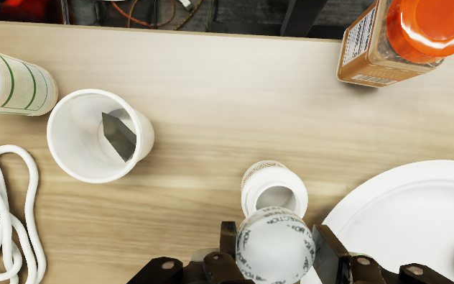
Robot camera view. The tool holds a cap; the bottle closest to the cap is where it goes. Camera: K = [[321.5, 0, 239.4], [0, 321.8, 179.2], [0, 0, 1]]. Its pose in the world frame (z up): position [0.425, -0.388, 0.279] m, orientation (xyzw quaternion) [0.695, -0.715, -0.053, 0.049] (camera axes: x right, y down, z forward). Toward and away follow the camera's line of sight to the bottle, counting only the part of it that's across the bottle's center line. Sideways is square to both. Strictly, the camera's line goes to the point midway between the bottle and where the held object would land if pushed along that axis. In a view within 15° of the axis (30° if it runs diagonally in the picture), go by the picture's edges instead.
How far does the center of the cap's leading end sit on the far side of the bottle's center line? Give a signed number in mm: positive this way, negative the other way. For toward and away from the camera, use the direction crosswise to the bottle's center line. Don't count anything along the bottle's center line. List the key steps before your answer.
Leading end at [271, 239], bottle at [278, 207]
Gap along the axis ≈ 30.9 mm
Pushed straight on, it lands at [267, 223]
Its miss has a component of 10.6 px further from the camera
Scale that way ≈ 1.55 px/mm
Offset = 10.6 / 1.55 = 6.8 mm
Answer: +6.8

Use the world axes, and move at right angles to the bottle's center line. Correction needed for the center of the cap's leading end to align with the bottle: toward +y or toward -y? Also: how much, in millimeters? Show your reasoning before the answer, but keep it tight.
Move to the right ≈ 9.9 mm, along [0.33, -0.94, 0.00]
Move further from the camera ≈ -6.9 mm, along [-0.94, -0.33, 0.00]
y: 9.9 × -0.94 + -6.9 × -0.33 = -7.0 mm
Answer: -y, 7.0 mm

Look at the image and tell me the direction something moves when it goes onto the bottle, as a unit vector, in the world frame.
[0.00, 0.00, -1.00]

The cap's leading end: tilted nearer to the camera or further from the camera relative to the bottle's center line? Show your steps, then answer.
If it were straight, the cap would be seen about 20° from end-on
It's seen about 28° from end-on
Its rear end leans 28 - 20 = 8° further from the camera, so its leading end points nearer to the camera
Answer: nearer

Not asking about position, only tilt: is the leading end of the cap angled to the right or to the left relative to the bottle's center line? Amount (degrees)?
left, 1°

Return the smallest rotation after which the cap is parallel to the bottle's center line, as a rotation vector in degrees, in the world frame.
[-4, 7, 0]

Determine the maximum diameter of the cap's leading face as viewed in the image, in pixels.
72 px

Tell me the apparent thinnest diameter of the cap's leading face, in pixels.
65 px

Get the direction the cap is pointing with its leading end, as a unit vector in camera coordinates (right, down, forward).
[-0.07, -0.27, 0.96]

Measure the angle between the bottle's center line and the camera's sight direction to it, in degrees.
15°
